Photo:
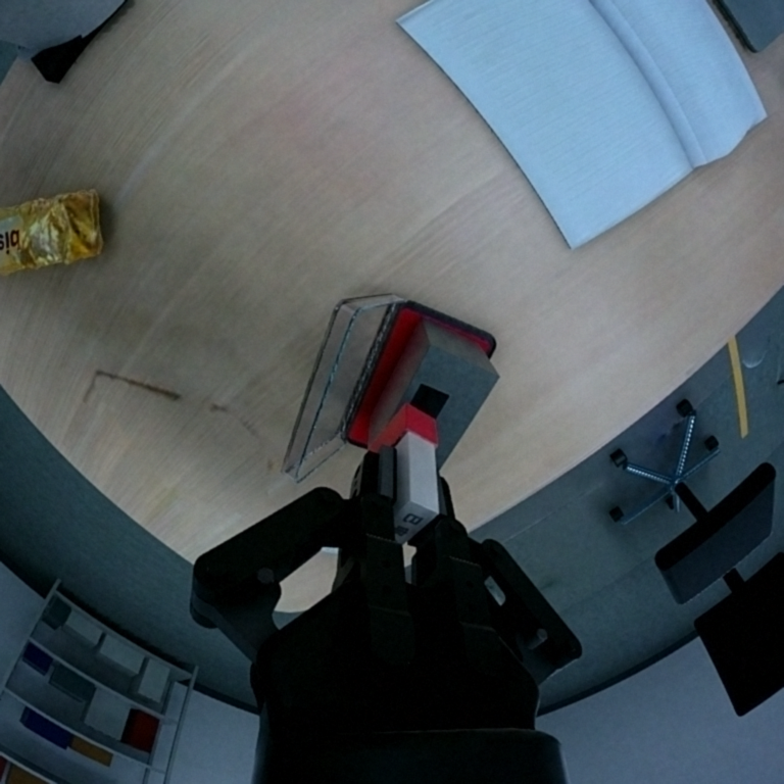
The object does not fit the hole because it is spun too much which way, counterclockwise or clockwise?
clockwise
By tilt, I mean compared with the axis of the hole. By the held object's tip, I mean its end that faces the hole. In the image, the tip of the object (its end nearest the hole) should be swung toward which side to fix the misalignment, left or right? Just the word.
left
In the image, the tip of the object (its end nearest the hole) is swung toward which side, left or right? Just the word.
right
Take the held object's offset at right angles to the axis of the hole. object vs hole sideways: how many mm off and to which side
13.0 mm, left
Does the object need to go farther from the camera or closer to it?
Farther from the camera, by 9.2 mm.
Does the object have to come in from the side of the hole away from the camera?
No
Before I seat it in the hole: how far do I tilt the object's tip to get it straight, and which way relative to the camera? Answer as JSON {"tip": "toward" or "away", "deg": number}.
{"tip": "away", "deg": 3}
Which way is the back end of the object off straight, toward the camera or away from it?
Away from the camera, by 3°.
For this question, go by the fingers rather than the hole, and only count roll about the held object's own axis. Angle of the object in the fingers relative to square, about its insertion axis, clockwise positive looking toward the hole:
+9°
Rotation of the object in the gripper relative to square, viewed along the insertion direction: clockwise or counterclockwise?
Clockwise
